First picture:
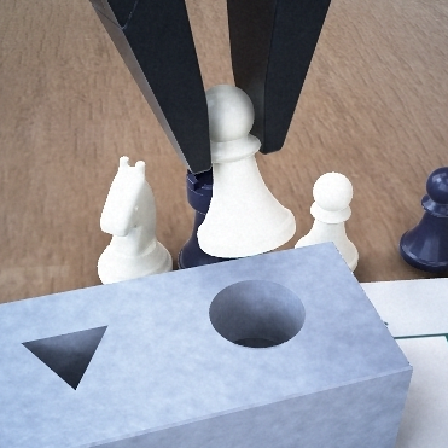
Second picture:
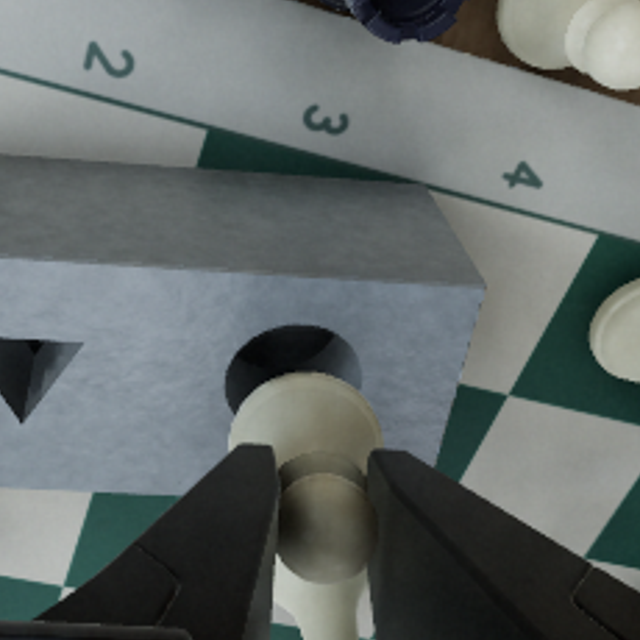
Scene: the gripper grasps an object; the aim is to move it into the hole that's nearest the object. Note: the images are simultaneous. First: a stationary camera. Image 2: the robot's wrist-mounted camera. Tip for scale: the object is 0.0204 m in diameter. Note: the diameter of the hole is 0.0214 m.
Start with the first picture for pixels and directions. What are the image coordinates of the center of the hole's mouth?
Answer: [257, 312]

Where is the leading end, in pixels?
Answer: [248, 238]

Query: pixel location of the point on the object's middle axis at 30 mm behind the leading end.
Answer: [221, 98]

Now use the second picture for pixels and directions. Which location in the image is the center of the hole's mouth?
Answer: [293, 383]

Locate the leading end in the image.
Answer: [304, 442]

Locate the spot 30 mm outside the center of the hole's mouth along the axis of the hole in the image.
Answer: [324, 520]

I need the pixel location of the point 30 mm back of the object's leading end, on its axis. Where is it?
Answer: [327, 542]

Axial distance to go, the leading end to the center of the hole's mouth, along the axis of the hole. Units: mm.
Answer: 18.7 mm

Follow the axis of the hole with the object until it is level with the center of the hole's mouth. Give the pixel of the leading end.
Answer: [287, 364]

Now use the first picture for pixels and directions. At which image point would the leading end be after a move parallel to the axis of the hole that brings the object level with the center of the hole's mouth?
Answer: [246, 303]

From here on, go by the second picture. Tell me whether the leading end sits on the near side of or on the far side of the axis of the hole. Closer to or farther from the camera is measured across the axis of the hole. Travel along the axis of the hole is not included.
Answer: near side

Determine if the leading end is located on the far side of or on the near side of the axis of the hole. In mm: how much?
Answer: near side, 3.7 mm

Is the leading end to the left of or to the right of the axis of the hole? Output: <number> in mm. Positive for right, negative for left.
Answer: -0.3

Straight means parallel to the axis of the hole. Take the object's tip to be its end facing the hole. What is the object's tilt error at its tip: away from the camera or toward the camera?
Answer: The tip is off by 19.3° away from the camera.

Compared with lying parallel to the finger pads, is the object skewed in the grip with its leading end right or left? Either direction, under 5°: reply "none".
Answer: none

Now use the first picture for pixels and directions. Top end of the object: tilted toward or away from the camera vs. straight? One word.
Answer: away
